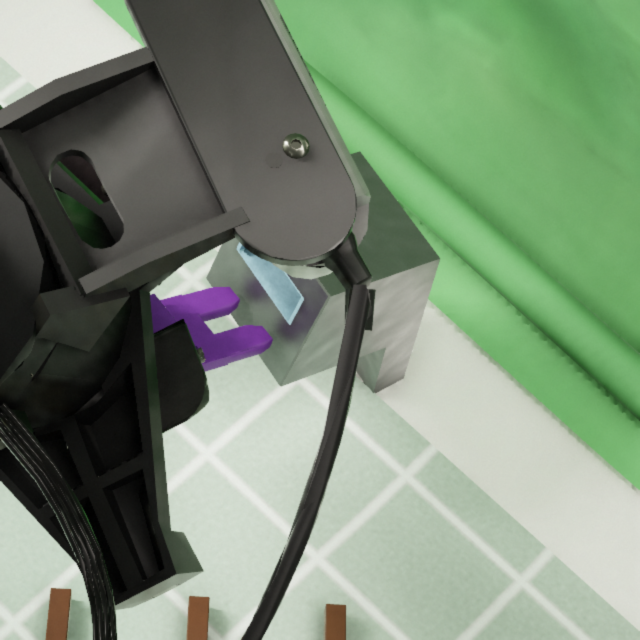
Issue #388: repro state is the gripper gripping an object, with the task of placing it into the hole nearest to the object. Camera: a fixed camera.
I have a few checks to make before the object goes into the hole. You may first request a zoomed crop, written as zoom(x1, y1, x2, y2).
zoom(90, 180, 410, 500)
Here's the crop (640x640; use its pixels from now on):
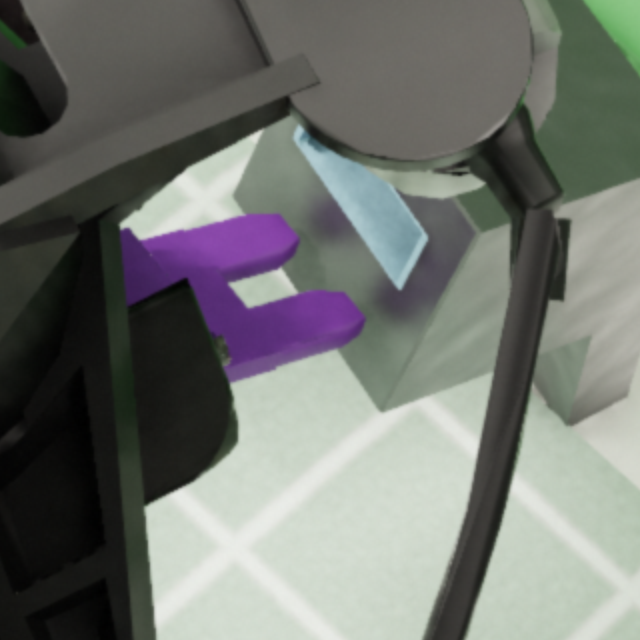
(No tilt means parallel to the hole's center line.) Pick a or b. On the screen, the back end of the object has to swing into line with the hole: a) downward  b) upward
a
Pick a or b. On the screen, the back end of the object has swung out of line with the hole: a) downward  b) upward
b
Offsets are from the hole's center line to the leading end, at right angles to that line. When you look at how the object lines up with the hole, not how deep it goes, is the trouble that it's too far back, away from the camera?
Yes
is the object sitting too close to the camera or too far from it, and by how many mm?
too far from the camera, 13.5 mm
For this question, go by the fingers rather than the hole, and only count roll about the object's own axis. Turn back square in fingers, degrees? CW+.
+21°
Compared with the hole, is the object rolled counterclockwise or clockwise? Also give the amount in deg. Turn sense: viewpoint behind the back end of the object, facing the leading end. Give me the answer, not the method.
counterclockwise, 8°
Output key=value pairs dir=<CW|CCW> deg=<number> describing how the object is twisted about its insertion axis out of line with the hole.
dir=CCW deg=8
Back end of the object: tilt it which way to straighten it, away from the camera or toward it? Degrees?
Away from the camera, 3°
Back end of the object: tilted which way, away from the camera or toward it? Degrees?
Toward the camera, 3°
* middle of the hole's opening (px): (359, 186)
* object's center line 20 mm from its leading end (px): (209, 304)
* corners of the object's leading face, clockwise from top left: (278, 207), (371, 318), (363, 337), (271, 227)
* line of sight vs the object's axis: 55°
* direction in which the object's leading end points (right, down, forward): [0.76, -0.23, 0.61]
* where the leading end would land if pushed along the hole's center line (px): (332, 268)
